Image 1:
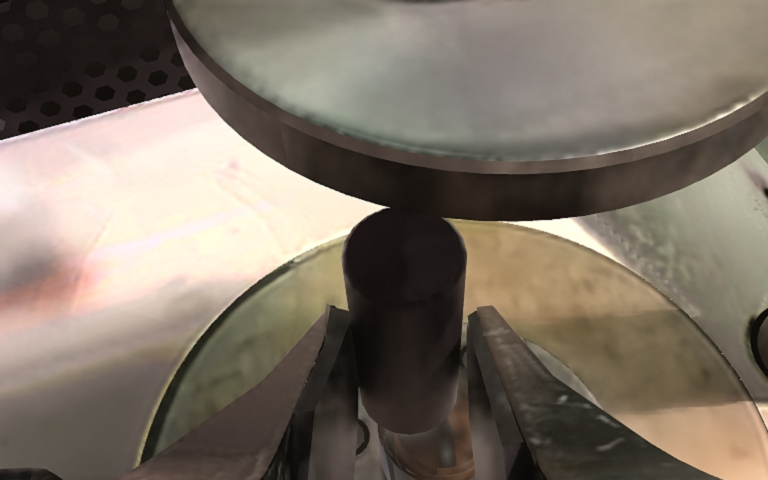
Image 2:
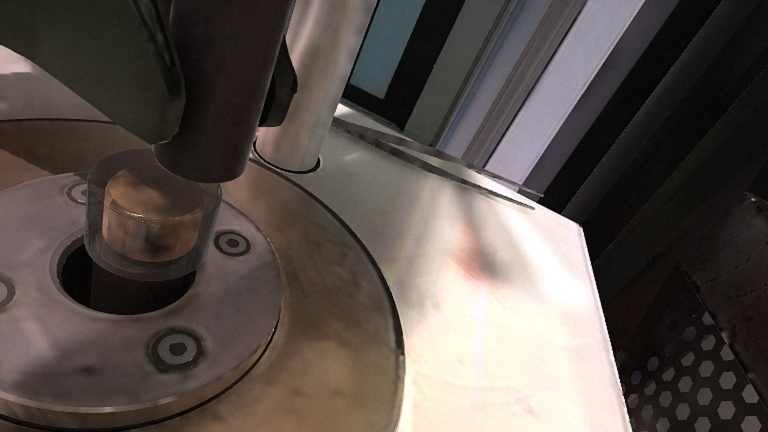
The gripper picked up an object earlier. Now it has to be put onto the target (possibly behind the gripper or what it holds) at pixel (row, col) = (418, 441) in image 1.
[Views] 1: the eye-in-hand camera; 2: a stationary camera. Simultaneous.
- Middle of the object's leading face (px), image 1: [408, 390]
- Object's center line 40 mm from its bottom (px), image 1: [404, 271]
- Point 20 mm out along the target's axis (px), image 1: [444, 370]
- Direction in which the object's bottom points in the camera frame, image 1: [0.04, 0.58, 0.81]
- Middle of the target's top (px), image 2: [160, 179]
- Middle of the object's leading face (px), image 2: [200, 158]
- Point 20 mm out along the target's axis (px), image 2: [173, 90]
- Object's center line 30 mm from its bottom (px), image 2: [231, 12]
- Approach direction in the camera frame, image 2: [-0.38, 0.75, 0.54]
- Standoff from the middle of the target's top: 5.8 mm
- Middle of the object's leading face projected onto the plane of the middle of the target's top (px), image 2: [195, 180]
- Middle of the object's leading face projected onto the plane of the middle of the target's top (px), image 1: [409, 403]
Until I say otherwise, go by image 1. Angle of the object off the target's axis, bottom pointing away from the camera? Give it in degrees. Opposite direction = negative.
0
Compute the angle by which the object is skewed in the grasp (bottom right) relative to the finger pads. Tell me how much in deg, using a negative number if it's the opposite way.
0
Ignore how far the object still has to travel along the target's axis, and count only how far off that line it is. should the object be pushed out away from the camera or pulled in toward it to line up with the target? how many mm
pulled in toward the camera, 2.9 mm
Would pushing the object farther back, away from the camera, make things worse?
Yes
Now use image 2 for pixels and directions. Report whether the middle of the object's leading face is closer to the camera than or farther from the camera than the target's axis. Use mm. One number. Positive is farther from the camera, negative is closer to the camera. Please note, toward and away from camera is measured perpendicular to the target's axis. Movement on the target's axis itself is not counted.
1.8
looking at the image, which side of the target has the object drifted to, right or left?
right
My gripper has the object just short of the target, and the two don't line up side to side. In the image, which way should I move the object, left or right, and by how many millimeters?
Left, 6.6 mm
